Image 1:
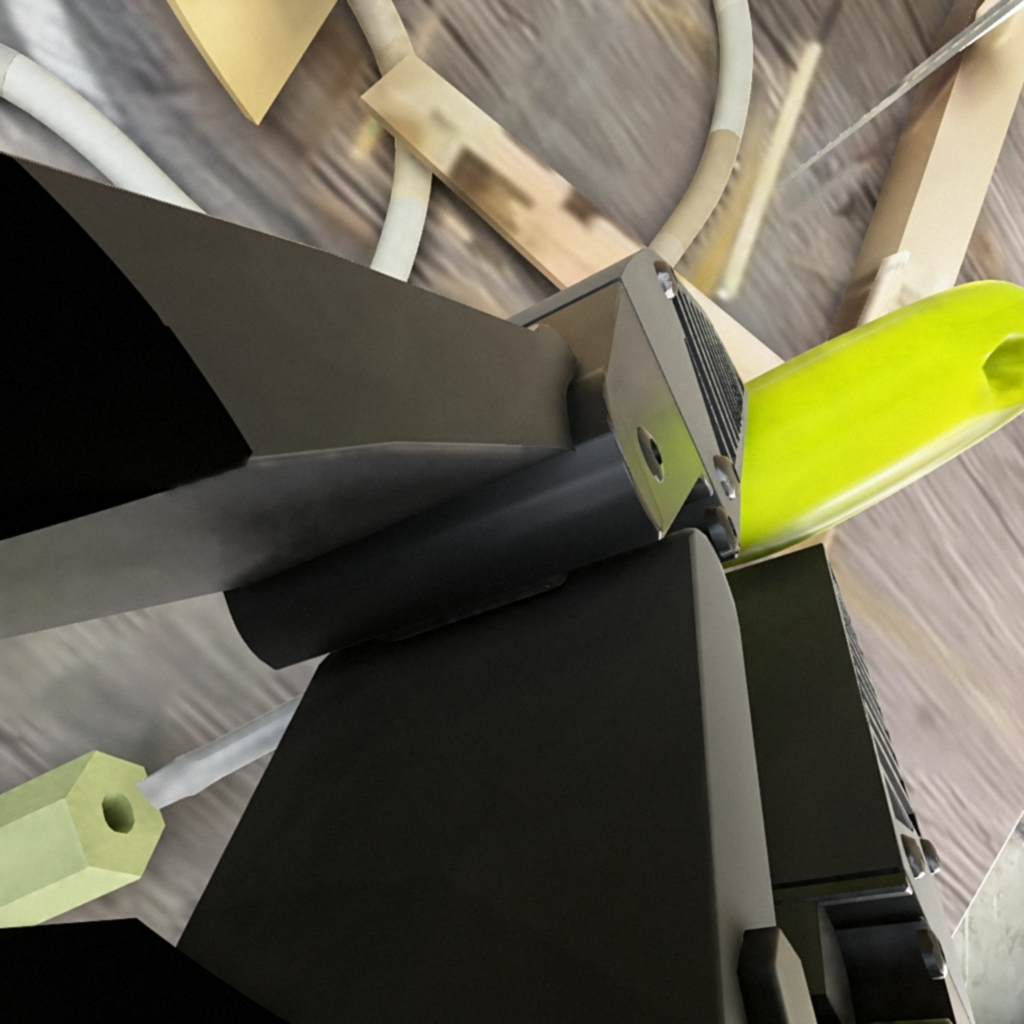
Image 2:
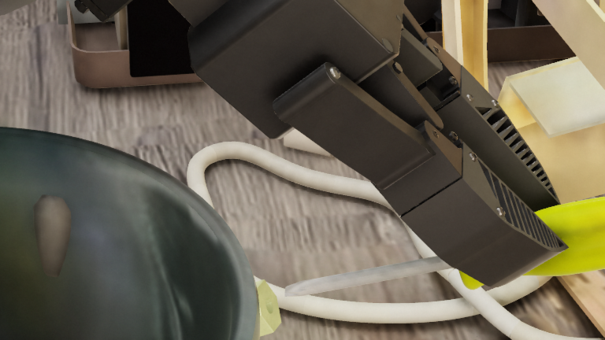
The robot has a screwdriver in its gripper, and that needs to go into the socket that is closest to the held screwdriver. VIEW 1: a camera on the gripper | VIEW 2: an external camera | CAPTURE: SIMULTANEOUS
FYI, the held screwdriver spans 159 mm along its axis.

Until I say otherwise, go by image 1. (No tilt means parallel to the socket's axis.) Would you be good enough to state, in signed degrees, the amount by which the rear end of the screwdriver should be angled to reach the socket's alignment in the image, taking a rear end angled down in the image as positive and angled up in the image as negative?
+3°
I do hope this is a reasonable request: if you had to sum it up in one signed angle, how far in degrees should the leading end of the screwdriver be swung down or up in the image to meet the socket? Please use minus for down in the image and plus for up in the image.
+3°
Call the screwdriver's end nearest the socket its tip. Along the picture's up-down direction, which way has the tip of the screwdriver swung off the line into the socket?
Downward
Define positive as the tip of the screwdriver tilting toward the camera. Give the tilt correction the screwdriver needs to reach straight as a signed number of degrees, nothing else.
-7
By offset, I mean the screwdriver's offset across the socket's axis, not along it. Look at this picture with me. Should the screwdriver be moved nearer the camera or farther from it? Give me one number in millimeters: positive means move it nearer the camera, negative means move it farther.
-3 mm
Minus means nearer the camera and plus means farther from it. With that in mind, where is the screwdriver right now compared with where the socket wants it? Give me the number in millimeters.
-3 mm
